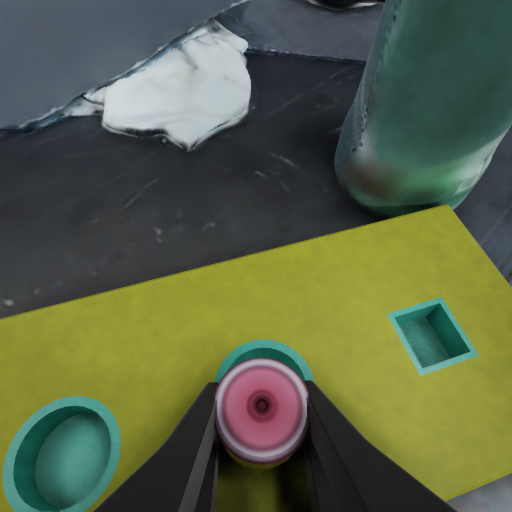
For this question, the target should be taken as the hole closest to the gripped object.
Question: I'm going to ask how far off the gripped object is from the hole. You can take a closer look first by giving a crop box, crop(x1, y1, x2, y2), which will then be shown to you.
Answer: crop(160, 262, 410, 512)
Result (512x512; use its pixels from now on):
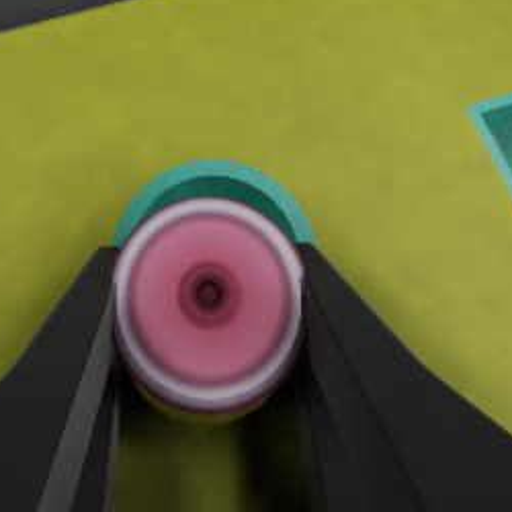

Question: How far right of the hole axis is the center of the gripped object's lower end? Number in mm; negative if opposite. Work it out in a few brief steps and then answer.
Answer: Bottom at [205, 323], hole at [214, 259]
Gap along the axis ≈ 2.4 mm
Pushed straight in, it lands at [205, 325]
Its miss has a component of 10.0 px left
Scale that way ≈ 6.64 px/mm
Offset = 10.0 / 6.64 = 1.5 mm
Answer: -1.5

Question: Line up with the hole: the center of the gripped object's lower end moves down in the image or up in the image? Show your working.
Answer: Bottom at [205, 323], hole at [214, 259]
Gap along the axis ≈ 2.4 mm
Pushed straight in, it lands at [205, 325]
Its miss has a component of 65.7 px down in the image
Scale that way ≈ 7.05 px/mm
Offset = 65.7 / 7.05 = 9.3 mm
Answer: up

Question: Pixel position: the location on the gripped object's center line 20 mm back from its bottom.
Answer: [209, 294]

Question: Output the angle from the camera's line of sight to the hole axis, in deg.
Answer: 12 degrees

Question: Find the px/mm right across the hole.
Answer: 6.5

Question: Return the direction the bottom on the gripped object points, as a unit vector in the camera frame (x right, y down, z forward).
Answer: [-0.01, 0.55, 0.84]

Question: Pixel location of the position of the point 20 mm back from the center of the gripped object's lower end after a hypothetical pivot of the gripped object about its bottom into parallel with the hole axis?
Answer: [211, 298]
